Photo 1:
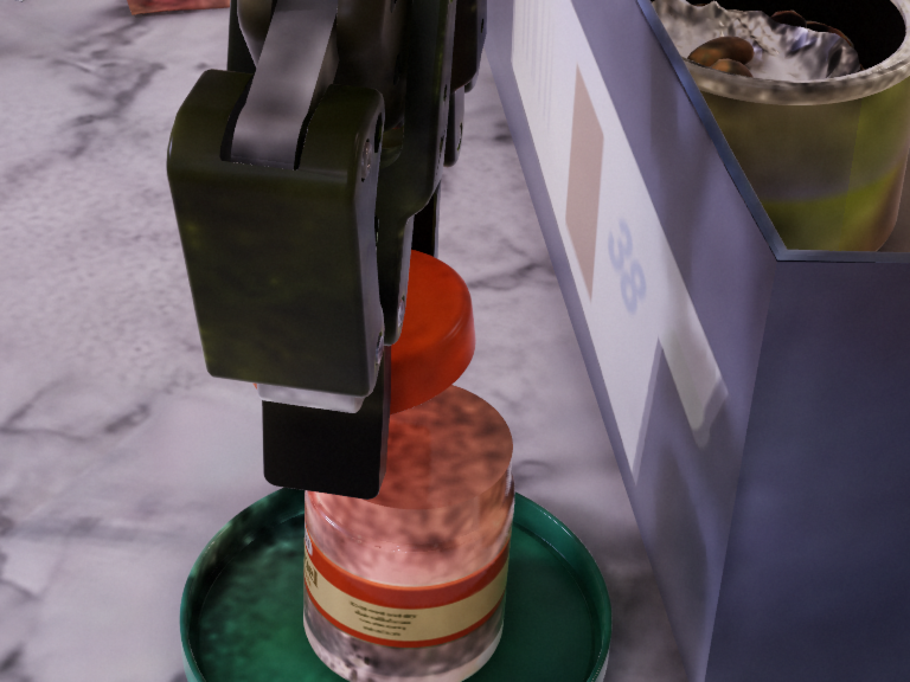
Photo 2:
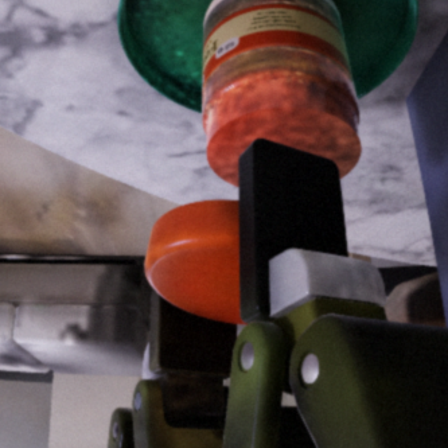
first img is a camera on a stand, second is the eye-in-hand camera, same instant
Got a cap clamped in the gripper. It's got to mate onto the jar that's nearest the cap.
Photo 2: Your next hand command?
Tilt the cap's rear end 7° right and 5° to the far side, pivoting on its leading end. Shift the cap 11 mm right and 1 mm to the near side. Then guide it straight on.
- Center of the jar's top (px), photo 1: (413, 440)
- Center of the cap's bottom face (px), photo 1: (362, 351)
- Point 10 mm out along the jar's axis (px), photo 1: (414, 401)
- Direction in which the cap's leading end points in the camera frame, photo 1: [0.11, 0.81, 0.58]
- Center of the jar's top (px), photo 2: (284, 155)
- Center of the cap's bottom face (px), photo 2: (241, 251)
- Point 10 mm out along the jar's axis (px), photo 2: (286, 189)
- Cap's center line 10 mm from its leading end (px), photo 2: (236, 289)
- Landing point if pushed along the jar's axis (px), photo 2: (240, 159)
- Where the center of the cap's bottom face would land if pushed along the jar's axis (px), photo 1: (360, 455)
